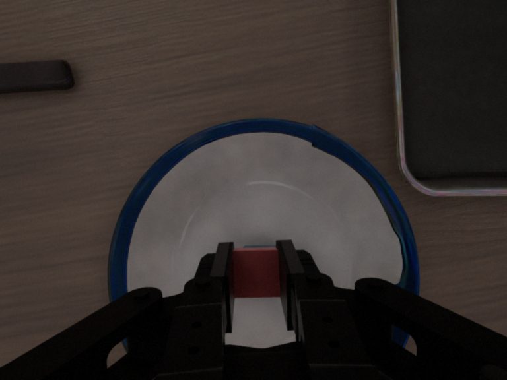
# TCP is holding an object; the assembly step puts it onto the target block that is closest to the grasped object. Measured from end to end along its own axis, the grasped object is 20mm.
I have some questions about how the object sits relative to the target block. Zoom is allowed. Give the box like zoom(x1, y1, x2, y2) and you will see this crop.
zoom(210, 210, 310, 310)
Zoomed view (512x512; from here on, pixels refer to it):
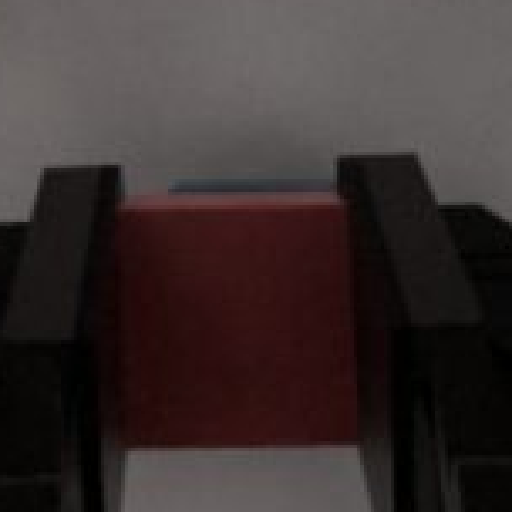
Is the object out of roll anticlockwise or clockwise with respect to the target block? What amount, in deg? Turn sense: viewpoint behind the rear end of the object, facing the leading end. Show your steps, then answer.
Across its leading end, its midline runs from (127, 299) to (340, 295)
Matched to the target block, that would run from (127, 297) to (340, 296)
So it's rolled about 1° anticlockwise
=> 1° anticlockwise
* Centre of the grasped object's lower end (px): (234, 297)
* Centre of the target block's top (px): (272, 296)
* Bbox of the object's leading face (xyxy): [126, 189, 343, 406]
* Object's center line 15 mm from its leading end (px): (235, 318)
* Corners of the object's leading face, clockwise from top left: (126, 194), (338, 189), (343, 402), (129, 406)
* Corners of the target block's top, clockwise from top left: (166, 188), (377, 187), (380, 404), (167, 405)
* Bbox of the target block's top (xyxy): [166, 187, 380, 405]
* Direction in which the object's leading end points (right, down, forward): [0.00, 0.11, 0.99]
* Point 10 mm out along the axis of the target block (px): (274, 309)
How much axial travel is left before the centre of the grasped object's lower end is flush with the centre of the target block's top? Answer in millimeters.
Hard to tell when looking along the axis: roughly 0 to 5 mm. A side view would help.
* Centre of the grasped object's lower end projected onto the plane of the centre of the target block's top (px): (234, 295)
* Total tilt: 1°
